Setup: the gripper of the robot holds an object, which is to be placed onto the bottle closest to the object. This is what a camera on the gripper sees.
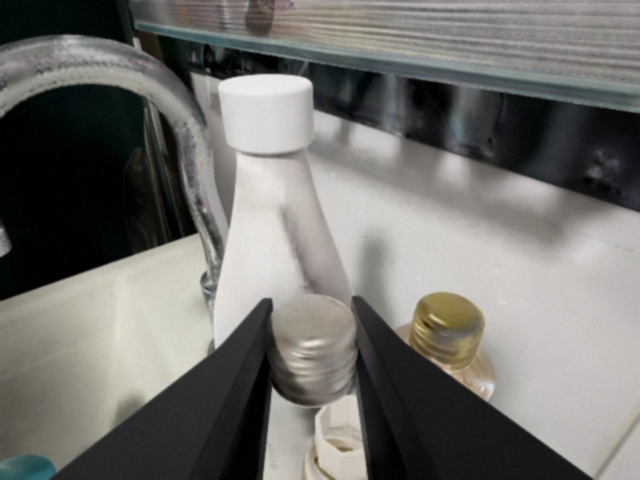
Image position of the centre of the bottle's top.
(346, 423)
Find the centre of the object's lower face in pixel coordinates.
(312, 368)
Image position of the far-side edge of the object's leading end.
(314, 335)
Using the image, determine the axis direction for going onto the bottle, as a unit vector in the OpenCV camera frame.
[0.00, 0.84, 0.55]
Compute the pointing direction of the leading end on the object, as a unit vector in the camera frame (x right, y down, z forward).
[-0.02, 0.85, 0.53]
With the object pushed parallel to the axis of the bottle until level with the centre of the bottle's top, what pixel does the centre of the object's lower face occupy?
(313, 404)
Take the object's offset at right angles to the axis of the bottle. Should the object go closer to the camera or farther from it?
Closer
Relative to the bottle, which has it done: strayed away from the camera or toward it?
away
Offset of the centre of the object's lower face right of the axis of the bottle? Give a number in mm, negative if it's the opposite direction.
-11
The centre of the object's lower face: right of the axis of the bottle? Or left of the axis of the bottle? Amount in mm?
left, 11 mm
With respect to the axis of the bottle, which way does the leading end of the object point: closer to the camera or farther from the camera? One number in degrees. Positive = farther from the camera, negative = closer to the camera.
-1
